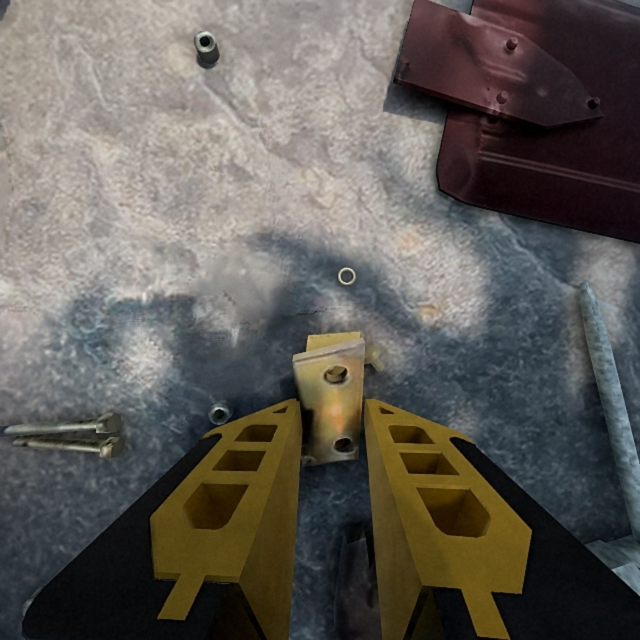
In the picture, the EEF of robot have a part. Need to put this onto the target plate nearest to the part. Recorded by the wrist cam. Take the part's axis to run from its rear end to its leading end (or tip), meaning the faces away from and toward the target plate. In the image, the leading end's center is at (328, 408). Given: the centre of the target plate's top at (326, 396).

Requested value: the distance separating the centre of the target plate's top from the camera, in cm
11.4 cm
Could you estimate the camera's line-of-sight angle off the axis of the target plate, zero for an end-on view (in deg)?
21°
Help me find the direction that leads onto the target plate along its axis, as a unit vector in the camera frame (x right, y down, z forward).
[-0.04, -0.01, 1.00]
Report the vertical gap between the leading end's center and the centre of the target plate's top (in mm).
15 mm
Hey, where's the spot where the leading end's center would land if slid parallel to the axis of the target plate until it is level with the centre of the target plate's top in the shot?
(325, 395)
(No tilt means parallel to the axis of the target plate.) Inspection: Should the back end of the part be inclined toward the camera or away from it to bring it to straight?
The back end should be inclined 24° toward the camera.
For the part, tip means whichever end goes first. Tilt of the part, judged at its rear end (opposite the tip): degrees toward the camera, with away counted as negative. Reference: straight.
-24°
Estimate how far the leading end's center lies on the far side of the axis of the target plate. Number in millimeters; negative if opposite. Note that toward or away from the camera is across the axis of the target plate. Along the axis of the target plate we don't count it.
0
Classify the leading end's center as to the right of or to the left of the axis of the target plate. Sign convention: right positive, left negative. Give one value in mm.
0
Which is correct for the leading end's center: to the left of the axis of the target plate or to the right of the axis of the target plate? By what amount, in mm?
0 mm
